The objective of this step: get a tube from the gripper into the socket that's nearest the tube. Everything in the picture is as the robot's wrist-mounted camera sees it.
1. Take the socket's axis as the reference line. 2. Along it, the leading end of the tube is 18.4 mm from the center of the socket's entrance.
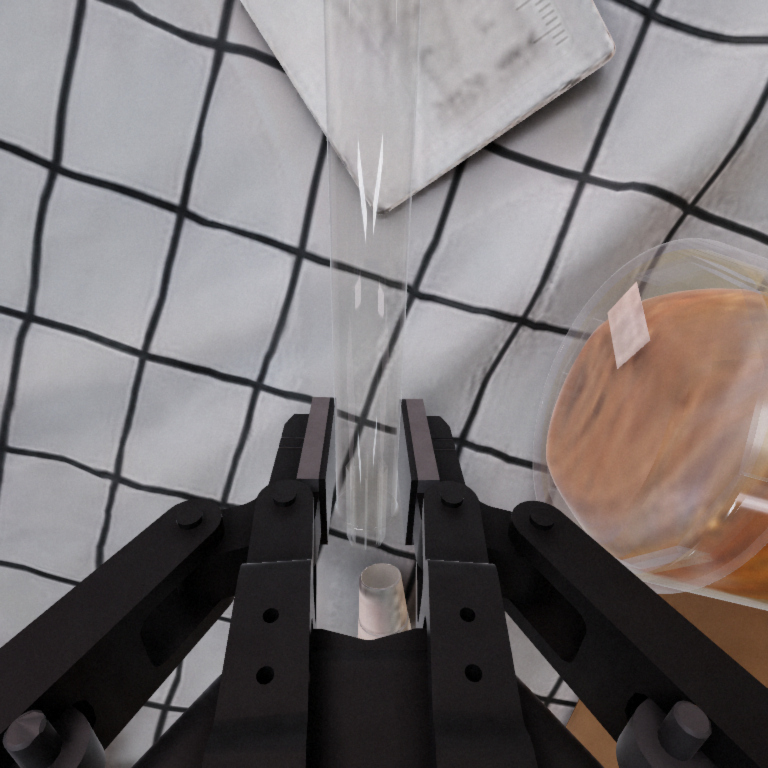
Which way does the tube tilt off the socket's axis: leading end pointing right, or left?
left
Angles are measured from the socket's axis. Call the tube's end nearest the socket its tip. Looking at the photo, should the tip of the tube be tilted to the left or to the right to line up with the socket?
To the right.
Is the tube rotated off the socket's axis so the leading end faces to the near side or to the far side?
far side
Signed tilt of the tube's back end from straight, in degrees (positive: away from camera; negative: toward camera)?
-13.0°
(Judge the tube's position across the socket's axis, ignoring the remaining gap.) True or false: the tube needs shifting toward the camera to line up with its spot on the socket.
False
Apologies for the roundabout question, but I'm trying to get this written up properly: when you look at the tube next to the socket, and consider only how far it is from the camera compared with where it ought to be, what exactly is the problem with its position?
It's too close to the camera
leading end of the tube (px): (366, 535)
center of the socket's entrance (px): (380, 575)
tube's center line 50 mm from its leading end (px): (367, 409)
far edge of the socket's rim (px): (379, 563)
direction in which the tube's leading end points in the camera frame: [-0.03, 0.88, 0.48]
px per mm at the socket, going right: 2.8
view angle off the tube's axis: 43.9°
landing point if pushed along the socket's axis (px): (370, 581)
